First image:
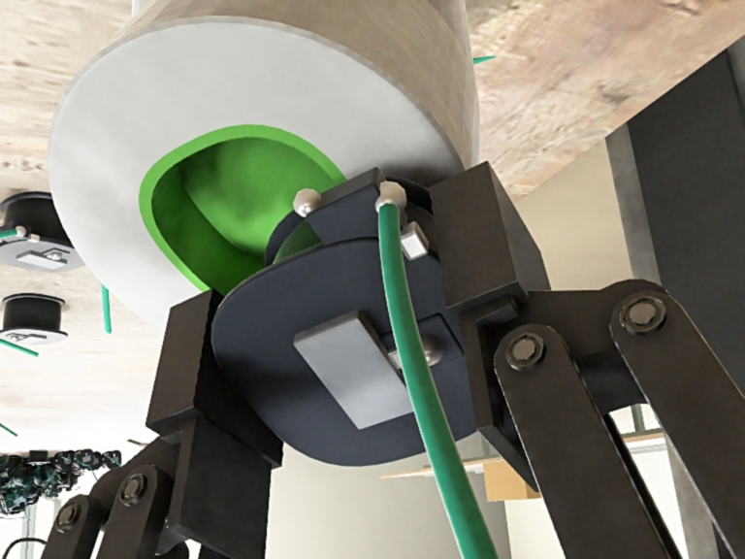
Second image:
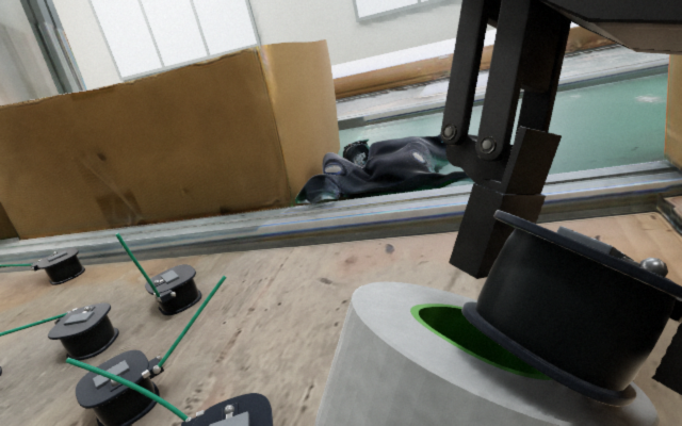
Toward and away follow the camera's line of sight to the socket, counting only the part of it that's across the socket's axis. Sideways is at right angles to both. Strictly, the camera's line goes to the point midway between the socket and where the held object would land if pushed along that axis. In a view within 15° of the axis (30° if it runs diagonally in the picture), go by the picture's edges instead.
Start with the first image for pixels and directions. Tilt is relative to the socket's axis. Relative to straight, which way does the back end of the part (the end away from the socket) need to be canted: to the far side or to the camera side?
Far side
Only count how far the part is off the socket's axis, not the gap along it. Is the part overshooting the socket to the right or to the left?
right
